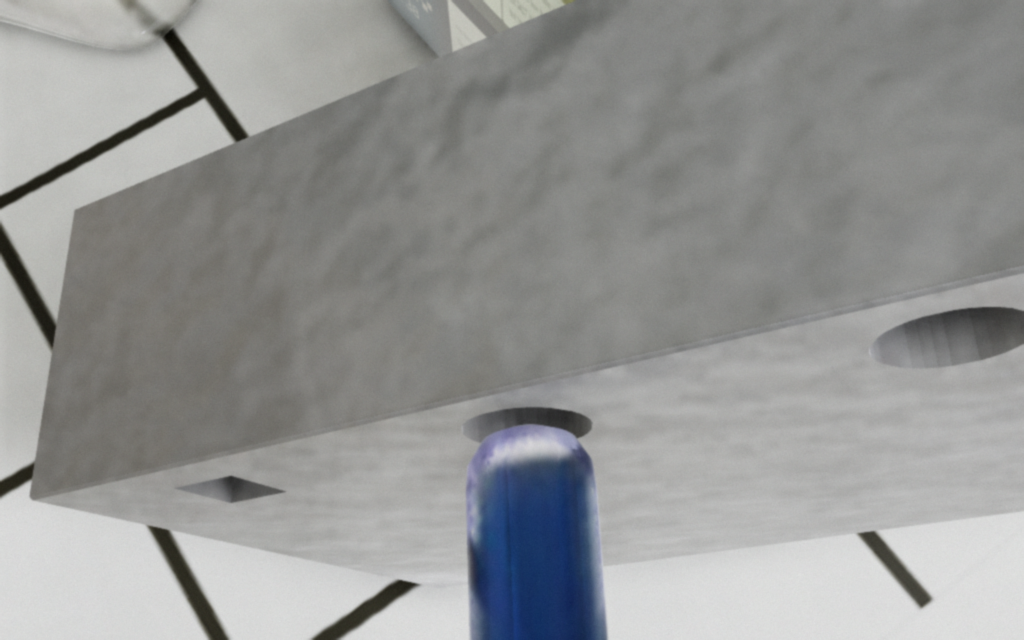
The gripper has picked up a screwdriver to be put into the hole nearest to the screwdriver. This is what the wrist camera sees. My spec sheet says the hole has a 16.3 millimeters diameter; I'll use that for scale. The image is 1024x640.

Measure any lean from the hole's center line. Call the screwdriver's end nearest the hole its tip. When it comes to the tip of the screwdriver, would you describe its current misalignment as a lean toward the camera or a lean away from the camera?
Away

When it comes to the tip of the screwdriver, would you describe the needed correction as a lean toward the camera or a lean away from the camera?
Toward

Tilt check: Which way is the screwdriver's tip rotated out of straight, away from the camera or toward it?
The tip is rotated 4° away from the camera.

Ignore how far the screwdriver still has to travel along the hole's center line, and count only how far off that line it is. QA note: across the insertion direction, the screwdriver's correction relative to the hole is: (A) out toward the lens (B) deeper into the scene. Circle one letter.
B

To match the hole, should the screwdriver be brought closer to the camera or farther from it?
Farther
